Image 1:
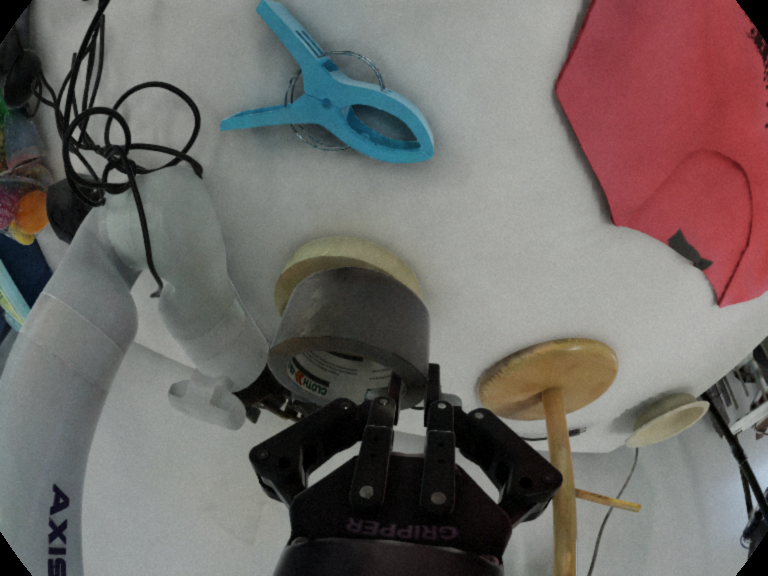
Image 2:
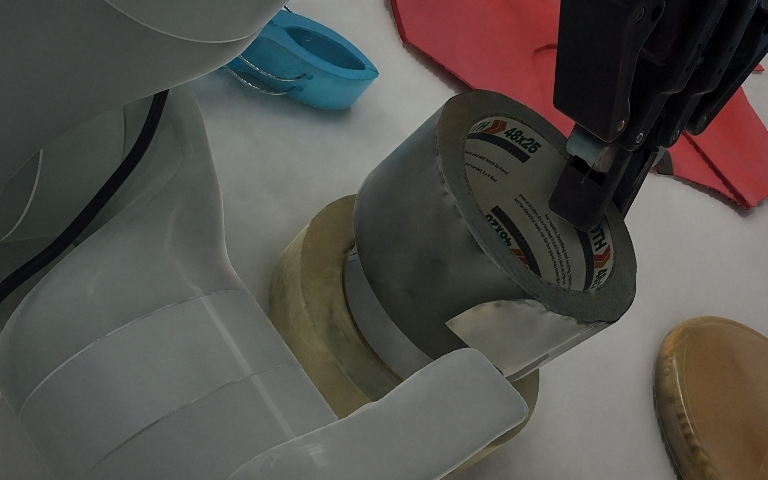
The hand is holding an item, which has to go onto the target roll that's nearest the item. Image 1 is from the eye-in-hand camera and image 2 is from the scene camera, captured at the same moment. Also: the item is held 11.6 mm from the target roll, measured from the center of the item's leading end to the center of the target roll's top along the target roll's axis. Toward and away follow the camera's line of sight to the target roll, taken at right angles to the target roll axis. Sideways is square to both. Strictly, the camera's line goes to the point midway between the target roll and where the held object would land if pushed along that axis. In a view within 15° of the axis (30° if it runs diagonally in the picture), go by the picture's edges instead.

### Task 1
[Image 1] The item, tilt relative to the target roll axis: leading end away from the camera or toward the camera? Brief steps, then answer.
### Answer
Leading end at (358, 319)
50 mm back along its center line: (345, 382)
If it were straight, that would be at (343, 380)
The difference has a component of 2.0 px away from the camera
At about 0.76 px/mm, that's 2.0 / 0.76 = 2.6 mm
Its rear end leans asin(2.6 / 50) = 3° that way, so its leading end points toward the camera
So: Toward
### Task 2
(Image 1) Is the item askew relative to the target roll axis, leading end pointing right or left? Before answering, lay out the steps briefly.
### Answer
Leading end at (358, 319)
50 mm back along its center line: (345, 382)
If it were straight, that would be at (343, 380)
The difference has a component of 2.9 px right
At about 1.62 px/mm, that's 2.9 / 1.62 = 1.8 mm
Its rear end leans asin(1.8 / 50) = 2° that way, so its leading end points left
So: Left
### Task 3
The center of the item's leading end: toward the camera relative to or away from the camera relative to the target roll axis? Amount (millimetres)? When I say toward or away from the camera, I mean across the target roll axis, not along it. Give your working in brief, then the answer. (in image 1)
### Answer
Image 1: leading end at (358, 319), target roll at (344, 317)
Image 2: leading end at (453, 267), target roll at (427, 312)
Let g be the gap along the axis, d the offset away from image 1's camera, and s the offset to the right in image 1
s ≈ 10.4 mm
In image 1 it looks -0.9 mm out along the axis: 0.77 g + 0.64 d - 0.02 s = -0.9
In image 2 it looks 19.8 mm out along the axis: 0.78 g - 0.35 d + 0.51 s = 19.8
Solving: g = 11.8 mm, d = -15.2 mm
So: Toward, 15.2 mm
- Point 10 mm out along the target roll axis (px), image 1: (341, 326)
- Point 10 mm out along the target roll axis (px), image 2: (442, 298)
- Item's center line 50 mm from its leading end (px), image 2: (540, 200)
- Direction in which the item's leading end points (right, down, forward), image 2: [-0.61, 0.51, 0.61]
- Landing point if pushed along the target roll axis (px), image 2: (436, 282)
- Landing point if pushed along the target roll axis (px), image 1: (361, 308)
